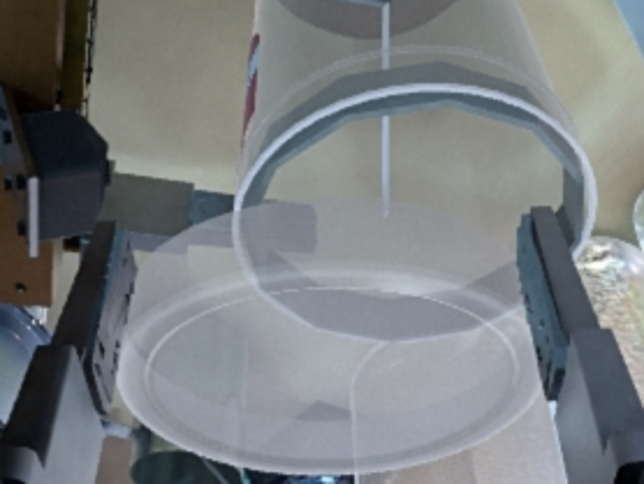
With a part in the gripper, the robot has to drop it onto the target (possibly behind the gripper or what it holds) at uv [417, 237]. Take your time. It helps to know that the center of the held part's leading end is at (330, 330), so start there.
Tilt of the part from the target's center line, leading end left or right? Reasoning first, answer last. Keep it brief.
Leading end at (330, 330)
10 mm back along its center line: (331, 366)
If it were straight, that would be at (332, 364)
The difference has a component of 1.2 px left
At about 4.39 px/mm, that's 1.2 / 4.39 = 0.3 mm
Its back end leans asin(0.3 / 10) = 2° that way, so its leading end points right
Answer: Right
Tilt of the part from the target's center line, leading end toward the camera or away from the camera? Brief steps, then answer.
Leading end at (330, 330)
10 mm back along its center line: (331, 366)
If it were straight, that would be at (332, 364)
The difference has a component of 2.4 px away from the camera
At about 2.51 px/mm, that's 2.4 / 2.51 = 1.0 mm
Its back end leans asin(1.0 / 10) = 6° that way, so its leading end points toward the camera
Answer: Toward
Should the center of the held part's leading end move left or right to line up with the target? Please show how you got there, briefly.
Leading end at (330, 330), target at (417, 237)
Gap along the axis ≈ 28.5 mm
Pushed straight on, it lands at (325, 241)
Its miss has a component of 91.4 px left
Scale that way ≈ 3.91 px/mm
Offset = 91.4 / 3.91 = 23.4 mm
Answer: Right
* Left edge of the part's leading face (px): (129, 340)
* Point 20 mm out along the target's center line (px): (425, 297)
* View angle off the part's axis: 58°
